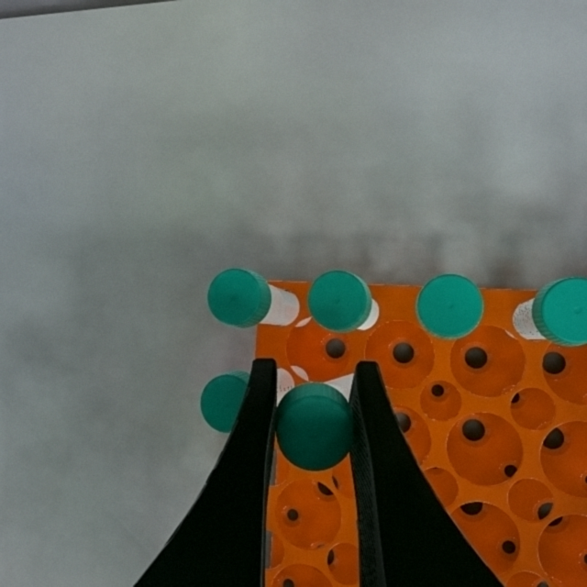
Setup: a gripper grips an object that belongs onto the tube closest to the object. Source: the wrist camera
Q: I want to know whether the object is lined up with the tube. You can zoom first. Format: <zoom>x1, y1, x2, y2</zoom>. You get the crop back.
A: <zoom>240, 370, 390, 520</zoom>
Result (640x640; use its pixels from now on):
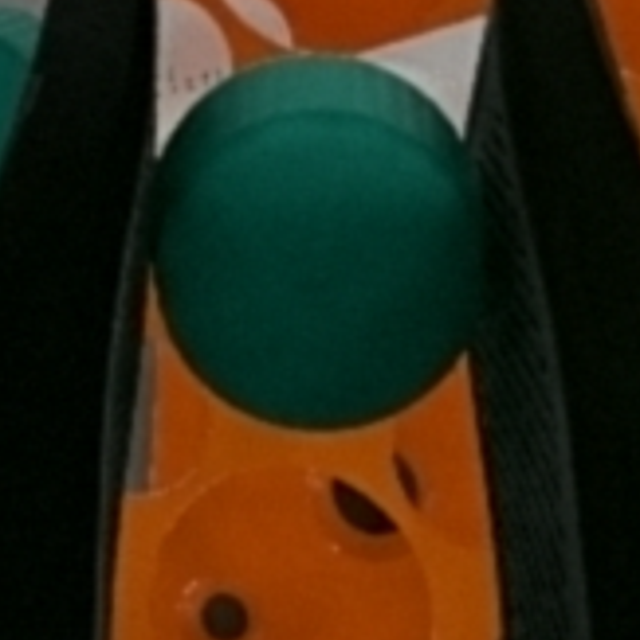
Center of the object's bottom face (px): (314, 214)
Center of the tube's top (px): (387, 160)
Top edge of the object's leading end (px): (315, 51)
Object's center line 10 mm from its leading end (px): (320, 268)
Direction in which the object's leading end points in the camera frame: [0.01, -0.08, 1.00]
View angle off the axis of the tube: 12.1 degrees

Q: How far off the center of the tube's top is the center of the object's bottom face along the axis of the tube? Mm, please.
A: Hard to tell when looking along the axis: probably 24 to 42 mm. A side view would help.
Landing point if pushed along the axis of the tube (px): (391, 162)

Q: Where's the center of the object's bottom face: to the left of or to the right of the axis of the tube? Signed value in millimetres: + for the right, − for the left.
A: +0.3

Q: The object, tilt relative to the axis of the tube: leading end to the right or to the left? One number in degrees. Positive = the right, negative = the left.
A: -13.5

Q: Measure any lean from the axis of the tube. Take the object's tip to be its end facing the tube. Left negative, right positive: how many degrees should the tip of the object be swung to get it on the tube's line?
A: 13.5°

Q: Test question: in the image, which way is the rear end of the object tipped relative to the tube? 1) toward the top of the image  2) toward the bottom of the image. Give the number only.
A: 2
